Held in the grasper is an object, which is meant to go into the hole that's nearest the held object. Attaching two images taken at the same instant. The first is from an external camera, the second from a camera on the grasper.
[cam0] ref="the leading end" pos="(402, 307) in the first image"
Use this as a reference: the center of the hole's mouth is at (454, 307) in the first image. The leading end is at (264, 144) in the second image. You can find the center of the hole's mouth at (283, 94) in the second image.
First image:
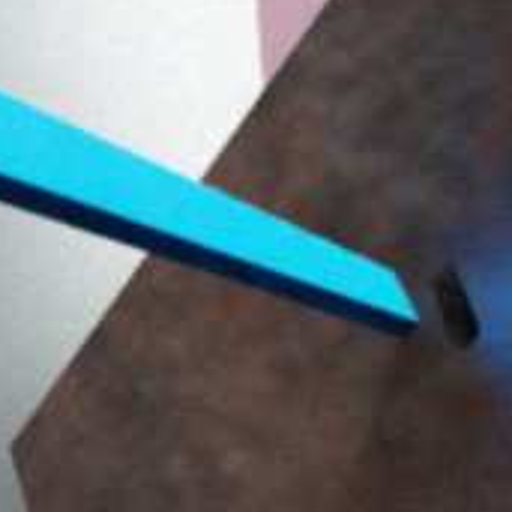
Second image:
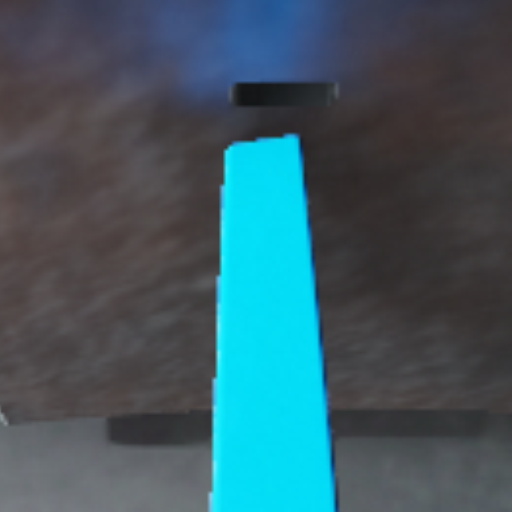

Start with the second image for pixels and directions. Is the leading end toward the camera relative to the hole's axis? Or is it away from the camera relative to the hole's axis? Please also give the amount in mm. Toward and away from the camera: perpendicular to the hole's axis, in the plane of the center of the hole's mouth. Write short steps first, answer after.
The second image: leading end at (264, 144), hole at (283, 94)
The first image: leading end at (402, 307), hole at (454, 307)
Let g be the gap along the axis, d the offset away from the second image's camera, and s the offset to the right in the second image
s ≈ -1.6 mm
In the second image it looks 4.4 mm out along the axis: 0.81 g + 0.59 d + 0.01 s = 4.4
In the first image it looks 1.0 mm across the axis (down is positive): 0.73 d + 0.68 s = 1.0
Solving: g = 3.4 mm, d = 2.9 mm
=> Away, 2.9 mm
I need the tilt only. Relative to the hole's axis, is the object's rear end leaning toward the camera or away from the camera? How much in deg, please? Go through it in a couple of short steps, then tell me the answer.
If it were straight, the object would be seen about 56° from end-on
It's seen about 47° from end-on
Its rear end leans 56 - 47 = 9° toward the camera, so its leading end points away from the camera
=> Toward, 9 deg
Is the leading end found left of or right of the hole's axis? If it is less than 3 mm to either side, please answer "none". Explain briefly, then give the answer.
Leading end at (264, 144), hole at (283, 94)
Gap along the axis ≈ 3.4 mm
Pushed straight in, it lands at (263, 113)
Its miss has a component of 20.5 px left
Scale that way ≈ 12.67 px/mm
Offset = 20.5 / 12.67 = 1.6 mm
=> none
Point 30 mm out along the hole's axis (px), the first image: (163, 243)
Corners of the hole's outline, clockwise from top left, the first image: (451, 258), (481, 332), (458, 357), (429, 283)
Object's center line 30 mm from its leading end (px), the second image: (273, 444)
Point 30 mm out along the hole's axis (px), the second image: (294, 416)
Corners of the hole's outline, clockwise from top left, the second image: (229, 83), (337, 81), (335, 105), (230, 107)
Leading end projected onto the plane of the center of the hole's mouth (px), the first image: (431, 313)
